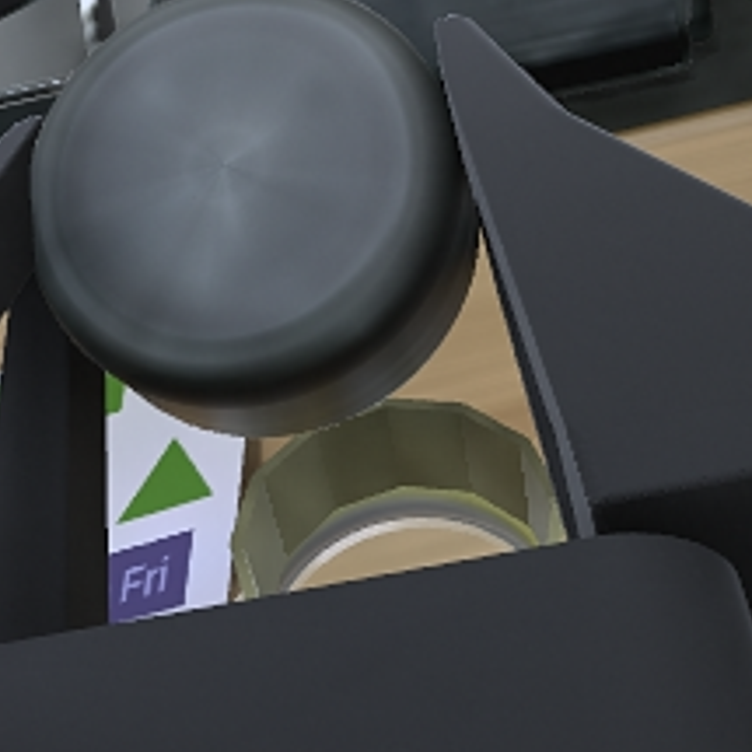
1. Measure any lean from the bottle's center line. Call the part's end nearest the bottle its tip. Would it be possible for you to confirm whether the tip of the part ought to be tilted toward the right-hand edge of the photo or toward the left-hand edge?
It ought to be tilted toward the left-hand edge.

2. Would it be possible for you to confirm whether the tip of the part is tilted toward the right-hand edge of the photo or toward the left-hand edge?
It is tilted toward the right-hand edge.

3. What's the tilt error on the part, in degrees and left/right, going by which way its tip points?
8° right

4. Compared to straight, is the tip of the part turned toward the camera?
No

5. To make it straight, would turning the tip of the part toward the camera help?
Yes

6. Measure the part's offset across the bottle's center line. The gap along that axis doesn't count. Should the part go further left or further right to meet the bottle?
right

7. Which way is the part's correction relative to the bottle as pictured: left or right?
Right

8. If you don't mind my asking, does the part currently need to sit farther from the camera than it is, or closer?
closer
